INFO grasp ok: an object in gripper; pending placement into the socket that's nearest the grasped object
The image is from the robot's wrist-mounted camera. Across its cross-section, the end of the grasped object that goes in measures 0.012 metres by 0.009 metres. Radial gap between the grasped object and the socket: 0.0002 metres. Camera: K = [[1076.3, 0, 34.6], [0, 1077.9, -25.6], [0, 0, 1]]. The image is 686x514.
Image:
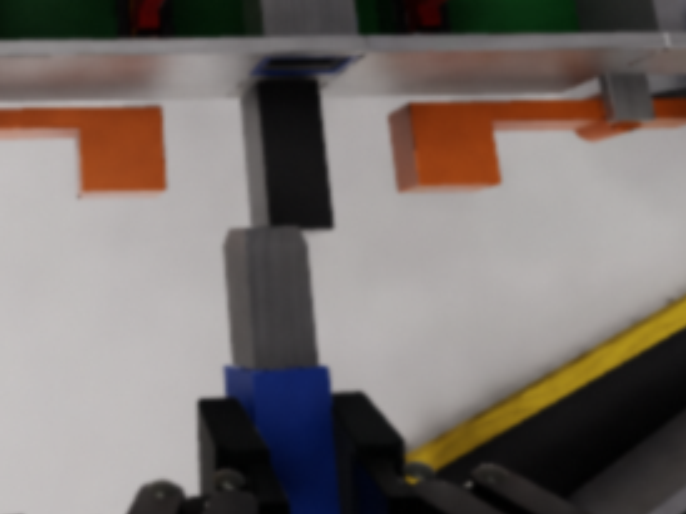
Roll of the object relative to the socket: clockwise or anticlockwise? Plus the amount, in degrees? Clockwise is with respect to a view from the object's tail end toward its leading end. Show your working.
Across its leading end, its midline runs from (234, 227) to (291, 225)
Matched to the socket, that would run from (232, 228) to (294, 225)
So it's rolled about 11° clockwise
Final answer: Clockwise, 11 degrees
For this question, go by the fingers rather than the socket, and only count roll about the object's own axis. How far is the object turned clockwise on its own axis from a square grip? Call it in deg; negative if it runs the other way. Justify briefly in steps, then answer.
Across its leading end, its midline runs from (234, 227) to (291, 225)
Square in the fingers, that would run from (231, 228) to (294, 225)
So it's rolled about 13° clockwise
Final answer: 13
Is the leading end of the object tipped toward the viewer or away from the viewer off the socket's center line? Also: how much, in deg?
Toward, 5 degrees
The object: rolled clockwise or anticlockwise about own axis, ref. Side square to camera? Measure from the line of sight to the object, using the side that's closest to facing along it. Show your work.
Across its leading end, its midline runs from (234, 227) to (291, 225)
Square to the camera, that would run from (231, 228) to (295, 225)
So it's rolled about 25° clockwise
Final answer: Clockwise
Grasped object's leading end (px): (263, 226)
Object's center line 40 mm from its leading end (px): (284, 473)
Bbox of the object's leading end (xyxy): [224, 225, 302, 228]
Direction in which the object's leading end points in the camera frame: [-0.04, -0.97, 0.24]
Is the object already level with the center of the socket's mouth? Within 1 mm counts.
No
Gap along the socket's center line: 28.2 mm
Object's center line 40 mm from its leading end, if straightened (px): (283, 477)
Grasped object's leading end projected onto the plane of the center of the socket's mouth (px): (250, 69)
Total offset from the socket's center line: 9.6 mm
